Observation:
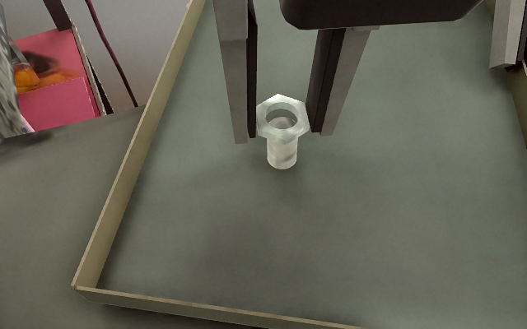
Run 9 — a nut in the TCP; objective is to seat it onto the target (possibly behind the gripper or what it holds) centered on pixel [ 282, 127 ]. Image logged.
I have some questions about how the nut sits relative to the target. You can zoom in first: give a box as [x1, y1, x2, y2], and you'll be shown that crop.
[250, 60, 350, 160]
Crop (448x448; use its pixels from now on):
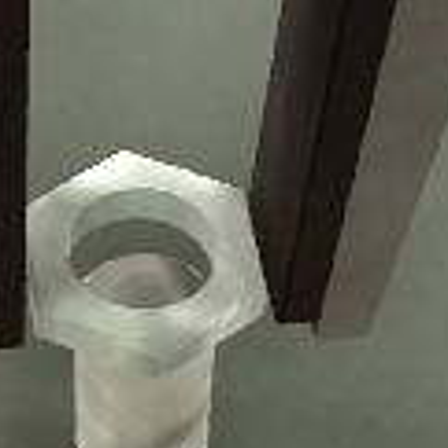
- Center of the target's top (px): [145, 301]
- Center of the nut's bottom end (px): [139, 276]
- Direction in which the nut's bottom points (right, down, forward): [-0.02, 0.51, 0.86]
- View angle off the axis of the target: 40°
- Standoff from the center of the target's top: 2 mm
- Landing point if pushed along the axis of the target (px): [139, 292]
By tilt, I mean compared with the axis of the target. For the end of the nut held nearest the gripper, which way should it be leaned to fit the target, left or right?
left
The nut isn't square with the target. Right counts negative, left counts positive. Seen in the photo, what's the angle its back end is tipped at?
-3°
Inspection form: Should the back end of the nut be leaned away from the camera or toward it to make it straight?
The back end should be leaned 4° away from the camera.
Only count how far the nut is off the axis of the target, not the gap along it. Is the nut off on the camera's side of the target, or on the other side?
the other side
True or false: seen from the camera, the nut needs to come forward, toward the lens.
True
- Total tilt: 5°
